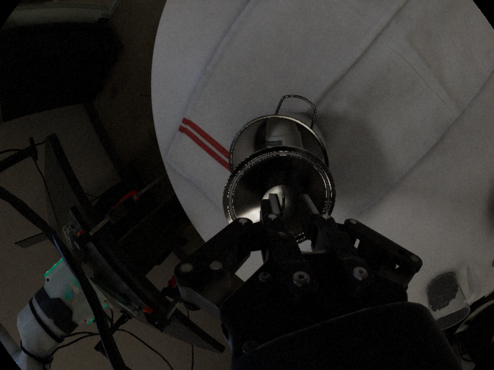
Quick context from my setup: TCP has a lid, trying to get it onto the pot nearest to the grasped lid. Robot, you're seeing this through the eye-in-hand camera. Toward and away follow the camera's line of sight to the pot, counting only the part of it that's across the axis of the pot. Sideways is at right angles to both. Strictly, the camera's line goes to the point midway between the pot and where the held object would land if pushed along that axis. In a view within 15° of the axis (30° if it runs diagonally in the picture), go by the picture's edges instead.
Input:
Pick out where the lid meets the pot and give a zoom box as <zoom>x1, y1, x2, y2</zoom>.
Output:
<zoom>200, 60, 410, 270</zoom>
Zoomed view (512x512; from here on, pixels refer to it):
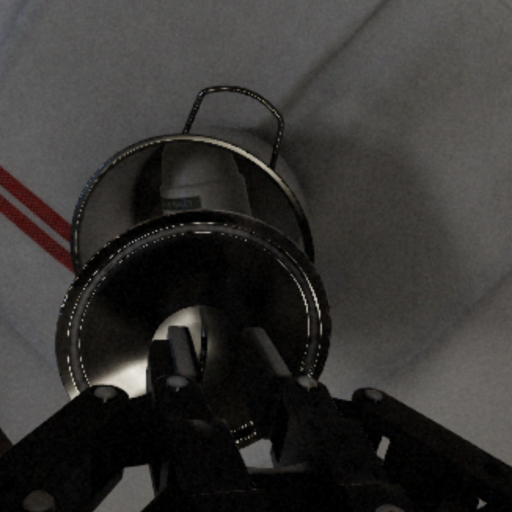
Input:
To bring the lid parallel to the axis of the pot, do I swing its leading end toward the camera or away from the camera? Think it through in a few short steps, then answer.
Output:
Leading end at x=197, y=346
10 mm back along its center line: x=200, y=360
If it were straight, that would be at x=190, y=361
The difference has a component of 5.0 px toward the camera
At about 2.42 px/mm, that's 5.0 / 2.42 = 2.1 mm
Its rear end leans asin(2.1 / 10) = 12° that way, so its leading end points away from the camera
Answer: toward
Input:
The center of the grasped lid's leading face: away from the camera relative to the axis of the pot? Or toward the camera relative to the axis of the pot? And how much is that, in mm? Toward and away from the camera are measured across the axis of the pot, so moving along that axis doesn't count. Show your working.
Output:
Leading end at x=197, y=346, pot at x=185, y=261
Gap along the axis ≈ 20.4 mm
Pushed straight on, it lands at x=208, y=320
Its miss has a component of 40.9 px away from the camera
Scale that way ≈ 2.3 px/mm
Offset = 40.9 / 2.3 = 17.8 mm
Answer: 17.8 mm away
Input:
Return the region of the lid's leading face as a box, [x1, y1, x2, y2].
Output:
[75, 227, 312, 442]
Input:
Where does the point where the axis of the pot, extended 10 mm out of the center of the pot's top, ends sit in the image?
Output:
x=178, y=272
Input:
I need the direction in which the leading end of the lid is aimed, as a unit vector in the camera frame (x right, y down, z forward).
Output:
[0.02, -0.38, 0.92]
